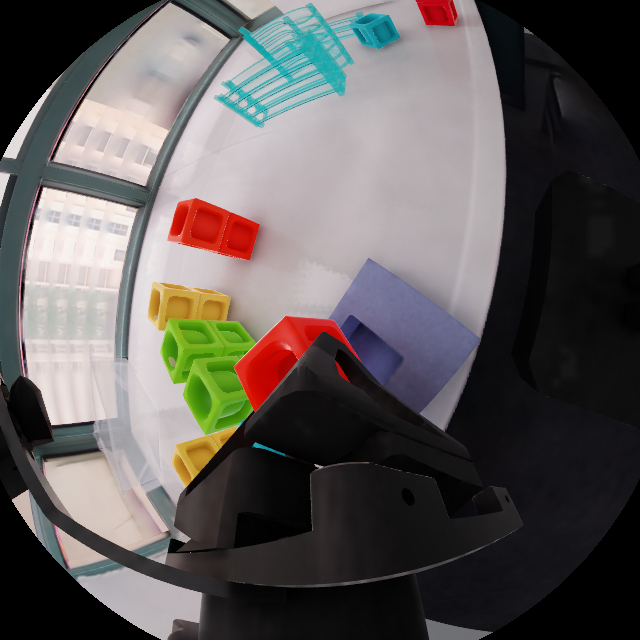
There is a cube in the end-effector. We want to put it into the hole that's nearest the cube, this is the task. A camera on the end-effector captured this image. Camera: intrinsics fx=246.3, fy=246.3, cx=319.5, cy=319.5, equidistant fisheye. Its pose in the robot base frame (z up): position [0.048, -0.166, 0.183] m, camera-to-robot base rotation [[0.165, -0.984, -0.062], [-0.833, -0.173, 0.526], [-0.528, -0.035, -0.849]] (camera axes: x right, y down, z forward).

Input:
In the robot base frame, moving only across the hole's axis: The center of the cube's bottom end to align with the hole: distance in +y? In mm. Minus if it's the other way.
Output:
-7.5

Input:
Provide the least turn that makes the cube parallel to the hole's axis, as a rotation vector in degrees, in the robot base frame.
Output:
[-1, 0, 0]

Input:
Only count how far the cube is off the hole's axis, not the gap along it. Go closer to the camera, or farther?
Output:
Closer.

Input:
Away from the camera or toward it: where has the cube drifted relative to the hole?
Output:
Away from it

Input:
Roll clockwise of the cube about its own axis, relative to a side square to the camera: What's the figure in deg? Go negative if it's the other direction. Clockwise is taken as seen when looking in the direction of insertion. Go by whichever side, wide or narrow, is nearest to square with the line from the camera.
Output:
-17

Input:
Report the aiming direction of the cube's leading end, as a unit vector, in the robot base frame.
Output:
[0.00, 0.01, -1.00]

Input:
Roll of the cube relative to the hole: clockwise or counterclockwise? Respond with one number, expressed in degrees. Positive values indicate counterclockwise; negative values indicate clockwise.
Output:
-17

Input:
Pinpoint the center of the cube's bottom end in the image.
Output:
(326, 371)

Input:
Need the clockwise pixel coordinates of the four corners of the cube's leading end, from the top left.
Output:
(285, 359), (334, 318), (376, 384), (319, 419)

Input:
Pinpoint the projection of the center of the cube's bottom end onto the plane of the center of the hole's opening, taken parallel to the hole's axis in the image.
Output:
(344, 366)
